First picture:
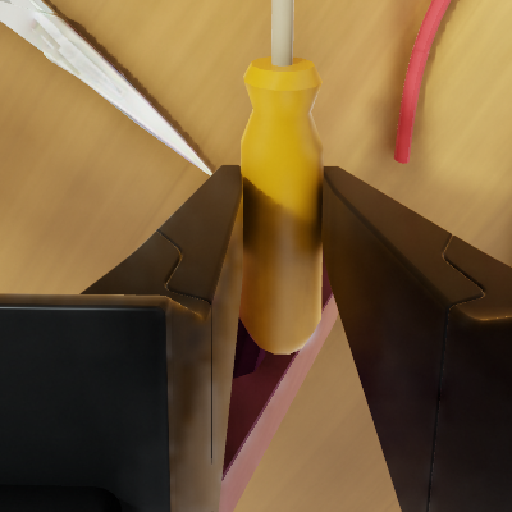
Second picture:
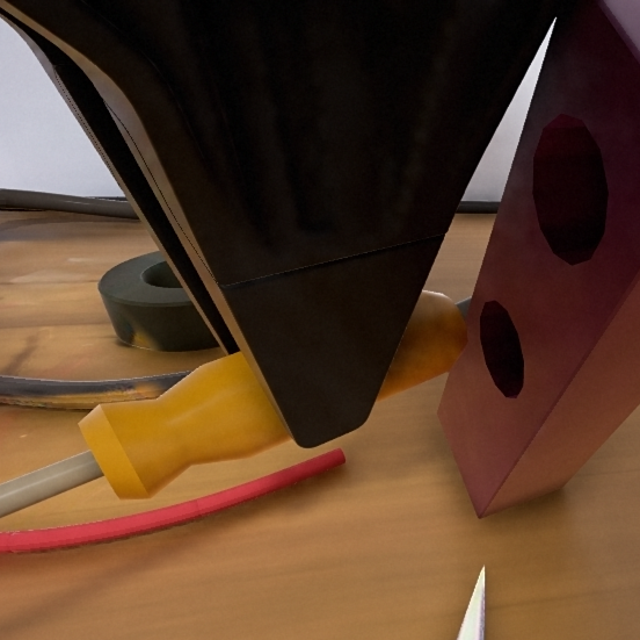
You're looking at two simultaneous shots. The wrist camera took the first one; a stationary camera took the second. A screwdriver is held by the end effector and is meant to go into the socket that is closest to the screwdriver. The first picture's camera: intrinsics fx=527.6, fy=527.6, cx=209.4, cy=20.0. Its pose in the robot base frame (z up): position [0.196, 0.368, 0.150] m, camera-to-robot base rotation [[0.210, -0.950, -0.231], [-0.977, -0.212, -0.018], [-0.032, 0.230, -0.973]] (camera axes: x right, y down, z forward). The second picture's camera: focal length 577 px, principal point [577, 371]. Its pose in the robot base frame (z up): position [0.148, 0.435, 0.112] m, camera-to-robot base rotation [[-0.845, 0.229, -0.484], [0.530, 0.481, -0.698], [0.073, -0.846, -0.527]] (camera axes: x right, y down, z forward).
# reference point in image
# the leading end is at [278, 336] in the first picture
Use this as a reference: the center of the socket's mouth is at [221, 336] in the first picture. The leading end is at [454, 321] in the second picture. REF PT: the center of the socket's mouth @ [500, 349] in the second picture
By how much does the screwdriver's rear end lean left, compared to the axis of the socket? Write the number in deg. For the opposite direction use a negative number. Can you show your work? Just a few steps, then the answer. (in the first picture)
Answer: Leading end at [278, 336]
50 mm back along its center line: [281, 104]
If it were straight, that would be at [343, 116]
The difference has a component of 62.7 px left
At about 5.47 px/mm, that's 62.7 / 5.47 = 11.5 mm
Its rear end leans asin(11.5 / 50) = 13° that way, so its leading end points right
Final answer: 13
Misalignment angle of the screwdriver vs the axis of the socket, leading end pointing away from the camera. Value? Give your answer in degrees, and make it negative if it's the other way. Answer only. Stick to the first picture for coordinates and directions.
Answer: 0
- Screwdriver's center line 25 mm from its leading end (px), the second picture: [331, 369]
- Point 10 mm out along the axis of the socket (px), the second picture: [450, 361]
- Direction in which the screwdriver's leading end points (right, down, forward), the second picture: [0.71, -0.38, 0.59]
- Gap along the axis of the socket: 4.8 mm
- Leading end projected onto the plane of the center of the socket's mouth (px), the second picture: [476, 317]
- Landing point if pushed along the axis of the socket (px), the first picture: [273, 354]
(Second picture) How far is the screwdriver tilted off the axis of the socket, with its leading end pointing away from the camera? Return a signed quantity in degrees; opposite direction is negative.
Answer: 9
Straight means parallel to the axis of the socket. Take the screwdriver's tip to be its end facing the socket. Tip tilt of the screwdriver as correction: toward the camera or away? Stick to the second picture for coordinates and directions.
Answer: As correction, the tip should be tilted 9° toward the camera.
